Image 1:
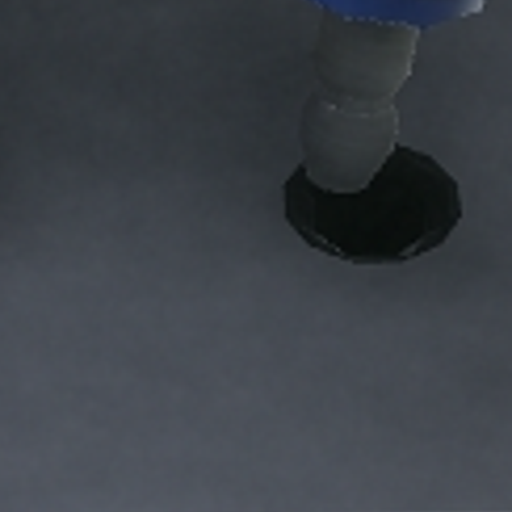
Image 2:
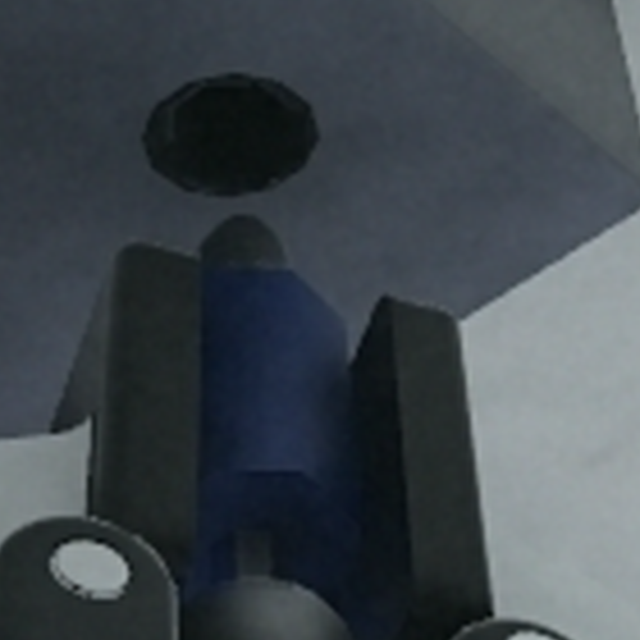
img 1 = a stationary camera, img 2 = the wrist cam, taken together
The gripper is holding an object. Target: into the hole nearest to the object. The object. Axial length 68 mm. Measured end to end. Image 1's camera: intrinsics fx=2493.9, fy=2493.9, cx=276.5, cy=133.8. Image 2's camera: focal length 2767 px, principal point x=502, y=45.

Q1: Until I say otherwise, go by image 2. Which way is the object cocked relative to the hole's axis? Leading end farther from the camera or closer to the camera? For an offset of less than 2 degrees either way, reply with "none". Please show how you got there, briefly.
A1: If it were straight, the object would be seen about 47° from end-on
It's seen about 31° from end-on
Its rear end leans 47 - 31 = 16° closer to the camera, so its leading end points farther from the camera
=> farther
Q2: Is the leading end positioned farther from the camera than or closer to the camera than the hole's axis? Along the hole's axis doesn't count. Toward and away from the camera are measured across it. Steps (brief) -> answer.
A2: Image 2: leading end at x=241, y=238, hole at x=230, y=136
Image 1: leading end at x=336, y=180, hole at x=371, y=200
Let g be the gap along the axis, d the offset away from image 2's camera, and s the offset to the right in image 2
s ≈ 0.2 mm
In image 2 it looks 8.8 mm out along the axis: 0.71 g + 0.7 d = 8.8
In image 1 it looks 1.5 mm out along the axis: 0.73 g - 0.57 d - 0.38 s = 1.5
Solving: g = 6.7 mm, d = 5.8 mm
=> farther
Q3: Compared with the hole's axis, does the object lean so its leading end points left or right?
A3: right
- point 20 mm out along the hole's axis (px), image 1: x=381, y=18
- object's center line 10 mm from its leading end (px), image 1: x=358, y=71
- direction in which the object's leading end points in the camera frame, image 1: [-0.17, 0.88, 0.45]
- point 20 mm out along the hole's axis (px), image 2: x=244, y=309
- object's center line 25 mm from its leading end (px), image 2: x=246, y=399
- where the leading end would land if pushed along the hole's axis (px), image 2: x=237, y=182
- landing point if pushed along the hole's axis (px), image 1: x=334, y=239
